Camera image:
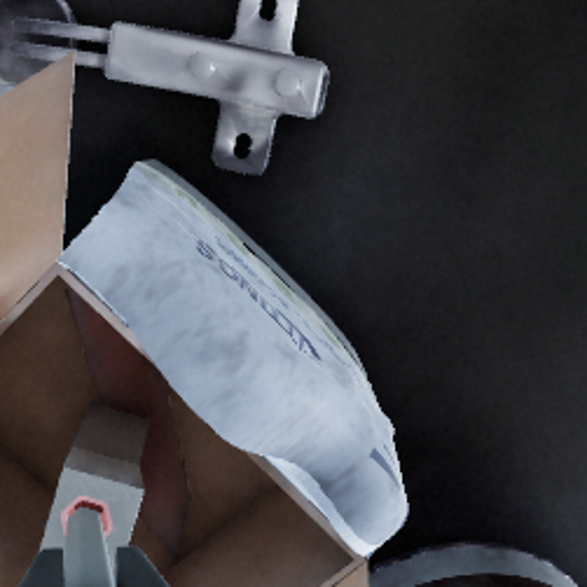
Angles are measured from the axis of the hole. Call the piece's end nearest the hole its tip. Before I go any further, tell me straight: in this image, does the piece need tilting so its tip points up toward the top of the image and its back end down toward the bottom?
Yes
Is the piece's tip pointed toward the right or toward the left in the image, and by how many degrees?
Toward the left, 3°
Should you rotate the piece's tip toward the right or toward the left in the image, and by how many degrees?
Toward the right, 3°
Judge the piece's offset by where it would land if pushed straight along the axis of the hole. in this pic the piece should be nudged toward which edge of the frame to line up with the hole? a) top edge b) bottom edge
b
